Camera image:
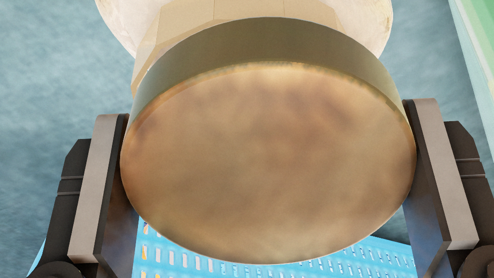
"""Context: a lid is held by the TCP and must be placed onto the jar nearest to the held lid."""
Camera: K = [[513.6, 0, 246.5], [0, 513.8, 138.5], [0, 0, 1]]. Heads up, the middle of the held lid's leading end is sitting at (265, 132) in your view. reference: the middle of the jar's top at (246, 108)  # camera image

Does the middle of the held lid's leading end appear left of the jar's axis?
no
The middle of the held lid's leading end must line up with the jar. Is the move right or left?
left
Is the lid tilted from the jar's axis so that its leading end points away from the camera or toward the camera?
away
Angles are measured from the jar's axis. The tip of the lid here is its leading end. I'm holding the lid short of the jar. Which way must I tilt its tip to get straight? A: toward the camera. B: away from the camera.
A
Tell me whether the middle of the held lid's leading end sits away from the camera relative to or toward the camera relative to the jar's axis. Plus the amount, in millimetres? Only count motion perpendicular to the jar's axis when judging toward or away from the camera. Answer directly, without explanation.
toward, 0.2 mm
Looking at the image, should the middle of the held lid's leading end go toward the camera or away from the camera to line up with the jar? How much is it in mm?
away, 0.2 mm
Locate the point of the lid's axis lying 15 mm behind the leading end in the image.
(267, 176)
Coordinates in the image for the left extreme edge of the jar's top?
(133, 111)
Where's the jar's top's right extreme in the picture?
(359, 105)
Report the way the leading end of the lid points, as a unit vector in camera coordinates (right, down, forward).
[0.00, -0.68, 0.73]
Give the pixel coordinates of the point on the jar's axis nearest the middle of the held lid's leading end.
(246, 133)
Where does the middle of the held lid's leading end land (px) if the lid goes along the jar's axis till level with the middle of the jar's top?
(264, 107)
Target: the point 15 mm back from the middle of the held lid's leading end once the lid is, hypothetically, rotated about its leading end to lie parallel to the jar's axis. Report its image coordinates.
(267, 183)
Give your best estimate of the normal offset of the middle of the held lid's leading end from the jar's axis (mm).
4.7 mm
